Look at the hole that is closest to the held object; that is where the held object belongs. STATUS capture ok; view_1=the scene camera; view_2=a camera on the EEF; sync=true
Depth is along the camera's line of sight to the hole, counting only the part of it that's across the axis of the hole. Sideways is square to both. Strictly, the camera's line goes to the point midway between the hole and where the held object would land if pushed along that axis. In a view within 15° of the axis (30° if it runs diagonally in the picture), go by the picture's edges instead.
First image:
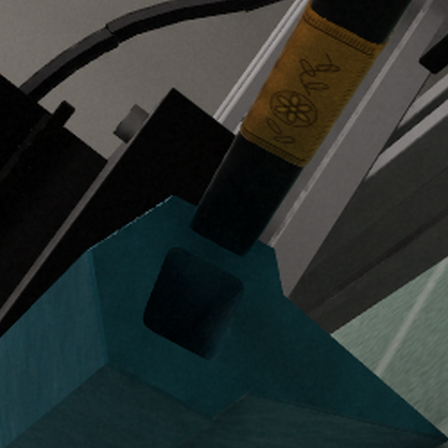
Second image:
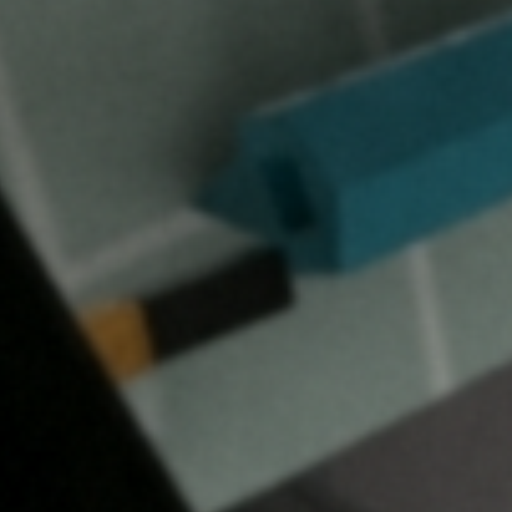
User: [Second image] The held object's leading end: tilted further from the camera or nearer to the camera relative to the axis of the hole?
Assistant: further

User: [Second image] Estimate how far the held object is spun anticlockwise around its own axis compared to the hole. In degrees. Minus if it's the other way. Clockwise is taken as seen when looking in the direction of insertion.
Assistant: -6

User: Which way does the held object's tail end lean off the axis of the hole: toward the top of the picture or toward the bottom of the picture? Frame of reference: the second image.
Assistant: up

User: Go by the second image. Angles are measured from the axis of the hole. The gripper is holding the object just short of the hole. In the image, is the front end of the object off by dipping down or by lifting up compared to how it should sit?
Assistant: down

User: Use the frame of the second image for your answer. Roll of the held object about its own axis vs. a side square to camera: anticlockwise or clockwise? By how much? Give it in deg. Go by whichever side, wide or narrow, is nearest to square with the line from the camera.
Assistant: Unclear from this view: somewhere between 33° clockwise and 2° anticlockwise. A closer look or another angle would help.

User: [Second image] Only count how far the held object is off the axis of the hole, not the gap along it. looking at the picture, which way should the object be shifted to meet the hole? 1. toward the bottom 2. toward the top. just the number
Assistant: 2

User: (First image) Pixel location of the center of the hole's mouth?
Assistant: (193, 303)

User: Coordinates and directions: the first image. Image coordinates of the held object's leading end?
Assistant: (230, 216)

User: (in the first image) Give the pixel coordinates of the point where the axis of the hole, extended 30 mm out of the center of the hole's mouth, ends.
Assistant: (373, 156)

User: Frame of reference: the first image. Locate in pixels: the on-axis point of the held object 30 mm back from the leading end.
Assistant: (337, 37)

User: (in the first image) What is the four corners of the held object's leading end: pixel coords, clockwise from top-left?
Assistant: (217, 170), (276, 202), (243, 263), (183, 230)

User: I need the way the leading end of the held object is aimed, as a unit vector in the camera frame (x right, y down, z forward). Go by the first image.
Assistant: [-0.07, 0.42, 0.90]

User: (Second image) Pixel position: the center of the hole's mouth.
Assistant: (288, 196)

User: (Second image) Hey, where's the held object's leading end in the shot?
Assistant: (277, 274)

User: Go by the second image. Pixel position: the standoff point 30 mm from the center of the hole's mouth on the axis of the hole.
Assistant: (14, 313)

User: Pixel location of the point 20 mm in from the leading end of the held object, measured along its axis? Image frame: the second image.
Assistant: (109, 342)

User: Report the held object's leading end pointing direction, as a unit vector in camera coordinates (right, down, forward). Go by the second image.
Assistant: [0.76, -0.28, 0.59]

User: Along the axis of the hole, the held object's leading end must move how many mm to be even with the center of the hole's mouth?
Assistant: 4.4 mm

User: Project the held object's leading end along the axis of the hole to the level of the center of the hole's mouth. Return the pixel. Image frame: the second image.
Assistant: (314, 257)

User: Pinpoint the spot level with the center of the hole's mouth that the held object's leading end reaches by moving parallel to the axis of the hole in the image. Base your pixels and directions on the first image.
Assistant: (208, 236)

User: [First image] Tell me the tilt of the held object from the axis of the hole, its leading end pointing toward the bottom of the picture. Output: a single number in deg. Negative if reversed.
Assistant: 8

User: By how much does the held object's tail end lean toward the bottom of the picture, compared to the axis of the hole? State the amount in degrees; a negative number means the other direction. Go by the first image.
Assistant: -8

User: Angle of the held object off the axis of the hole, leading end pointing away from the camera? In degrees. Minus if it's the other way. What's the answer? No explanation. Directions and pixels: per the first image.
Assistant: 8

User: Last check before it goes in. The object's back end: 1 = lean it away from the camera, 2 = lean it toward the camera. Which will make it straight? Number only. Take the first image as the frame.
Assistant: 1

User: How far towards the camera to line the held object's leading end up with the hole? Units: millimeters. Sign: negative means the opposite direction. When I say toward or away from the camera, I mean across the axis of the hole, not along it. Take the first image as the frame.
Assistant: 5.4
